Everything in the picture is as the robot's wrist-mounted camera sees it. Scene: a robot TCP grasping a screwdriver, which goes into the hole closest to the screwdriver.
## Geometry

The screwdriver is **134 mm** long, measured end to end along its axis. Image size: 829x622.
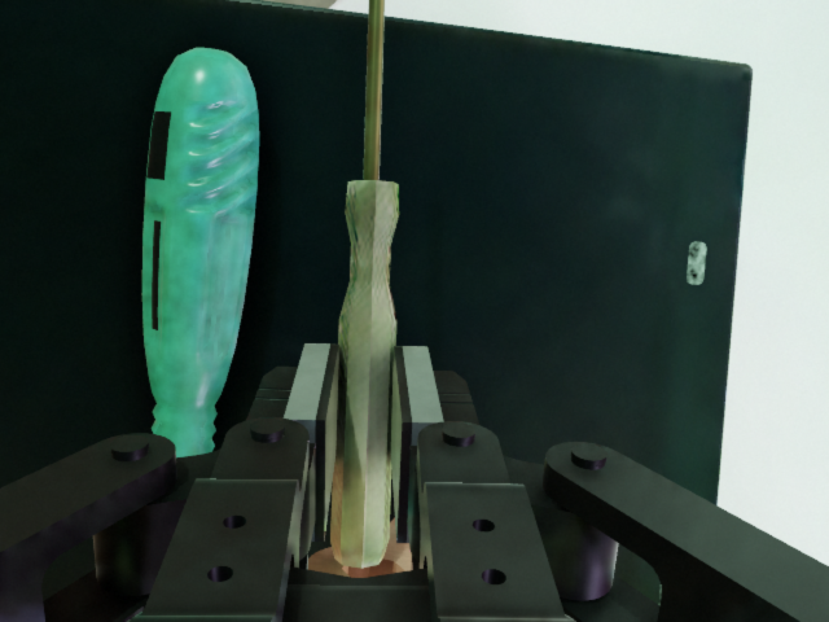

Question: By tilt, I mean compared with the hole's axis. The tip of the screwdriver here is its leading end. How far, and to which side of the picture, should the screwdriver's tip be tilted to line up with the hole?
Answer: 4.5° to the left

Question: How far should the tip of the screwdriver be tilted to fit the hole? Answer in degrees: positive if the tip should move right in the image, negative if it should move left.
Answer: -4.5°

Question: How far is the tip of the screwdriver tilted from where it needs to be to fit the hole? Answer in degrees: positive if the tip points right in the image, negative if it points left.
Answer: +4.5°

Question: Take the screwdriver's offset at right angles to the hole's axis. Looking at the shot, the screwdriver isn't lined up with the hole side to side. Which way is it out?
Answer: Left
